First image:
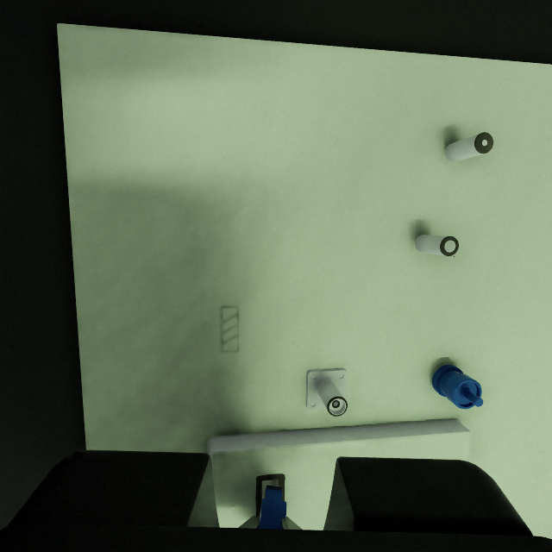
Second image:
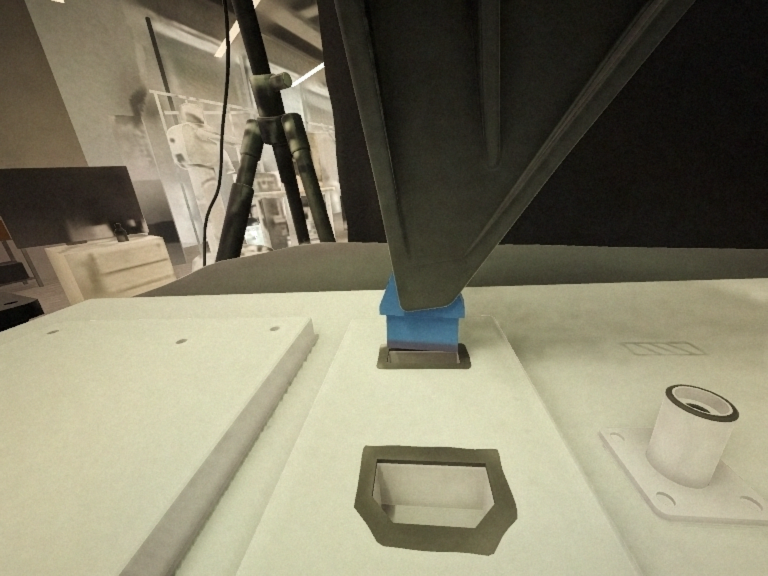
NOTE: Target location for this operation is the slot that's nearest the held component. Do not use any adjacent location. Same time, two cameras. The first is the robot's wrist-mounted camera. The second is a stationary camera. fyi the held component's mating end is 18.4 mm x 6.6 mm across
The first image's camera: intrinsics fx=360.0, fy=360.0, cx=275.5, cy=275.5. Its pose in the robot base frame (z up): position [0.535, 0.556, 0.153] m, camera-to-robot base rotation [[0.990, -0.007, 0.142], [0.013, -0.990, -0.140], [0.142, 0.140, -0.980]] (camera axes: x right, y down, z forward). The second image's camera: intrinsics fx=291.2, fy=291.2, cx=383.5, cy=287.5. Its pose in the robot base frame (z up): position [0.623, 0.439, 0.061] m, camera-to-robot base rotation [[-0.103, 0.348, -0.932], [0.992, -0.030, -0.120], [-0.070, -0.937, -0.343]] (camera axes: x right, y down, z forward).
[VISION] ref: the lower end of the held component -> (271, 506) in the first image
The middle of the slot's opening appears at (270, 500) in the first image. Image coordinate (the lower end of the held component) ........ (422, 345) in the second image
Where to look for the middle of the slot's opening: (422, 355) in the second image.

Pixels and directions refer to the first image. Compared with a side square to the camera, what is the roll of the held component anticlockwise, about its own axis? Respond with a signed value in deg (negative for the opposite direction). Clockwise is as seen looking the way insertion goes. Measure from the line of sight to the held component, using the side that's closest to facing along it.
-6.5
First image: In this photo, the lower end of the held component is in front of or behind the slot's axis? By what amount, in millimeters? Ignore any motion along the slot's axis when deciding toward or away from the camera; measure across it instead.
0.1 mm in front
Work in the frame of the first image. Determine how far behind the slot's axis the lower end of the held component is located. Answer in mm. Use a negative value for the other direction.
-0.1
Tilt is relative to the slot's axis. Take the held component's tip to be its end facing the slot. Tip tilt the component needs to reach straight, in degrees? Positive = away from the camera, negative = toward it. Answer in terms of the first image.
-2.7°
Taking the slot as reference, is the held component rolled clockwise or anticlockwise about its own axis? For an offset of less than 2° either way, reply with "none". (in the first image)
clockwise
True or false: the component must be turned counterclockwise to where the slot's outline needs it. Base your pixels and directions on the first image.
True
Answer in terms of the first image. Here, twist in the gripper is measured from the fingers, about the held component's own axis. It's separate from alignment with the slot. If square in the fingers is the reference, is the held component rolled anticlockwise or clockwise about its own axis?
clockwise
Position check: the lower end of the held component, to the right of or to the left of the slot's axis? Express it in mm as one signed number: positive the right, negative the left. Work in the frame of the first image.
-0.1
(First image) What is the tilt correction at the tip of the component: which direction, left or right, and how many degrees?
Left, 8.5°
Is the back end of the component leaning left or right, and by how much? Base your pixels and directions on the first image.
Left, 8.5°
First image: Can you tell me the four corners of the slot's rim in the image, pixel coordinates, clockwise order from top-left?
(261, 480), (279, 479), (278, 520), (261, 522)
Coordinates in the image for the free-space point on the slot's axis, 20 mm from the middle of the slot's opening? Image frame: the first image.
(277, 541)
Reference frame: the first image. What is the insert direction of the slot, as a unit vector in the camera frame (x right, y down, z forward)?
[-0.14, -0.14, 0.98]
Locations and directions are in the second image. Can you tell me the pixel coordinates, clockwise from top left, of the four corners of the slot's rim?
(388, 348), (457, 347), (461, 363), (386, 363)
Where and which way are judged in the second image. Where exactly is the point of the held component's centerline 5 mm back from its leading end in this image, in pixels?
(422, 327)
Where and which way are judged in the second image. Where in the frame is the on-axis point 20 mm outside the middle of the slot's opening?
(420, 286)
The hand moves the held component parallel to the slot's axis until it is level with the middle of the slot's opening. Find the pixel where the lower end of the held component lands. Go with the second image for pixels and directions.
(423, 355)
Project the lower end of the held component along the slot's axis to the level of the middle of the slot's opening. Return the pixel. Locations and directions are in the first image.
(270, 500)
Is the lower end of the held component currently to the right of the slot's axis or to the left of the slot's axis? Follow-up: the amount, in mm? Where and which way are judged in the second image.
0.1 mm right
